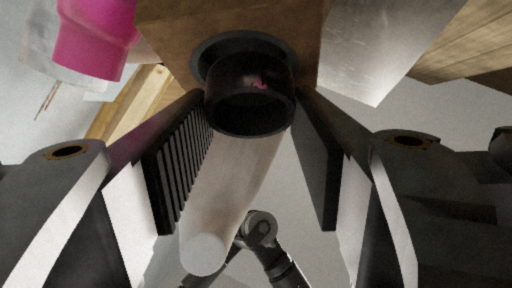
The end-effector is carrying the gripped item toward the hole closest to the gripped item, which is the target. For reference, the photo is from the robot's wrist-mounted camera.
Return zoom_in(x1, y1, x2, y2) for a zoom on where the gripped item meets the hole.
zoom_in(170, 0, 360, 190)
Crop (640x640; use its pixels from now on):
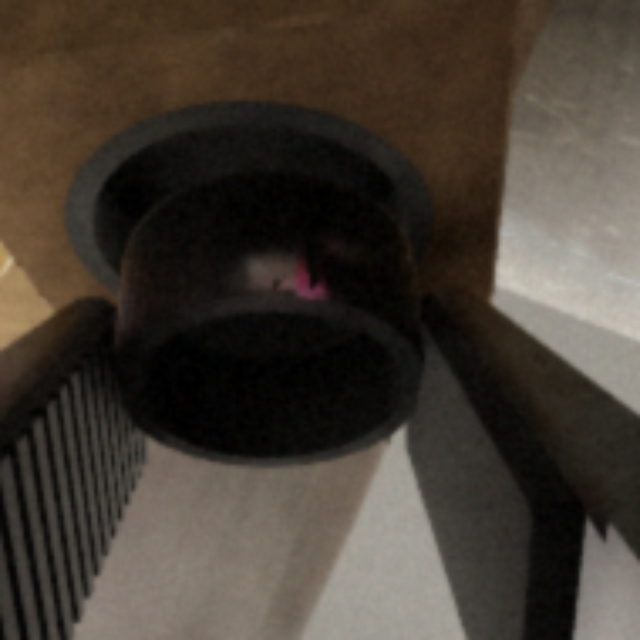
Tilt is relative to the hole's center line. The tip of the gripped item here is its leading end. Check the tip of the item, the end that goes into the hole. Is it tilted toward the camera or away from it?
Away from it
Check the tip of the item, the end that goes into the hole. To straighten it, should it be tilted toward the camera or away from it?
Toward the camera
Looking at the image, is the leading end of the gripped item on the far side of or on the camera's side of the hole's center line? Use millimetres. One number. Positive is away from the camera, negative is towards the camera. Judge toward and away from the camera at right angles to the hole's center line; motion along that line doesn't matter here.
2
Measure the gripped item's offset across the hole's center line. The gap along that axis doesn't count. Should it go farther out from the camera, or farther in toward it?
Farther in toward the camera, 2 mm.
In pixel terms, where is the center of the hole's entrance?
[250, 238]
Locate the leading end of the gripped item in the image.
[269, 273]
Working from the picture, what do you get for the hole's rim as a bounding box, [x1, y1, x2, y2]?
[91, 124, 407, 320]
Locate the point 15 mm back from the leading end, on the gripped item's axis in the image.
[270, 376]
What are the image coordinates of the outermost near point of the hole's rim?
[248, 123]
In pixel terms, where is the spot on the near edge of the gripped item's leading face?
[269, 162]
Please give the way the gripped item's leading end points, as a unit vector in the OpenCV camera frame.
[-0.02, -0.89, 0.45]
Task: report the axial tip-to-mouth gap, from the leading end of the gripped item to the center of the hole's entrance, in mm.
4 mm
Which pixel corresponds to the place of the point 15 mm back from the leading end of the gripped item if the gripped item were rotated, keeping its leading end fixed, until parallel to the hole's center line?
[270, 383]
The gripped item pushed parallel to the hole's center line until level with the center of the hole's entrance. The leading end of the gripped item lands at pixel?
[268, 247]
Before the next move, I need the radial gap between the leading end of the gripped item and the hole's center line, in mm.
3 mm
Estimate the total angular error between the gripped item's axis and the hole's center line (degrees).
6 degrees
